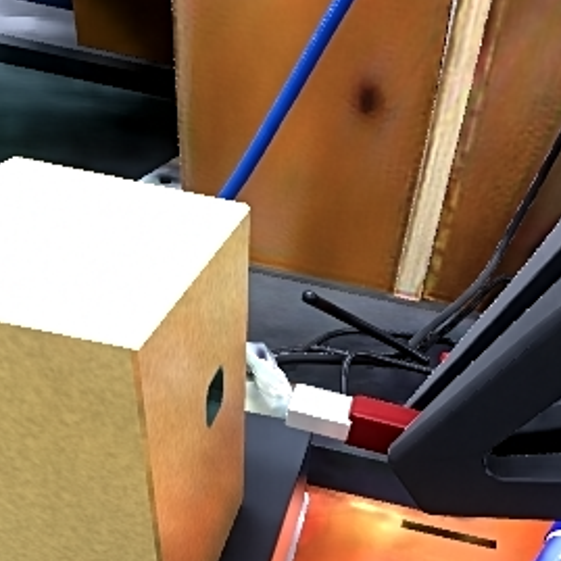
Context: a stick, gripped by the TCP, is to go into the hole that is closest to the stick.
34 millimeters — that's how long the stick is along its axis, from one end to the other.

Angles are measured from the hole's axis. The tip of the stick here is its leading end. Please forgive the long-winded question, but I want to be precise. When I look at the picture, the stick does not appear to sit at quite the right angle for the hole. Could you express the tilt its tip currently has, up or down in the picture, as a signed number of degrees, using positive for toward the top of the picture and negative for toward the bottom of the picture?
+3°

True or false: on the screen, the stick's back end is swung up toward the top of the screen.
False

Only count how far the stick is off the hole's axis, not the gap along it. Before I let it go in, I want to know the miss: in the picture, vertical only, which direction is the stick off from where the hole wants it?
Up

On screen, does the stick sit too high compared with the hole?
Yes

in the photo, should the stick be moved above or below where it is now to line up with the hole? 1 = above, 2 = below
2

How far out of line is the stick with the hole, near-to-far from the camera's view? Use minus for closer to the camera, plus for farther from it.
+2.0 mm

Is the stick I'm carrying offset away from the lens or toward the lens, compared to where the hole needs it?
It's offset away from the lens.
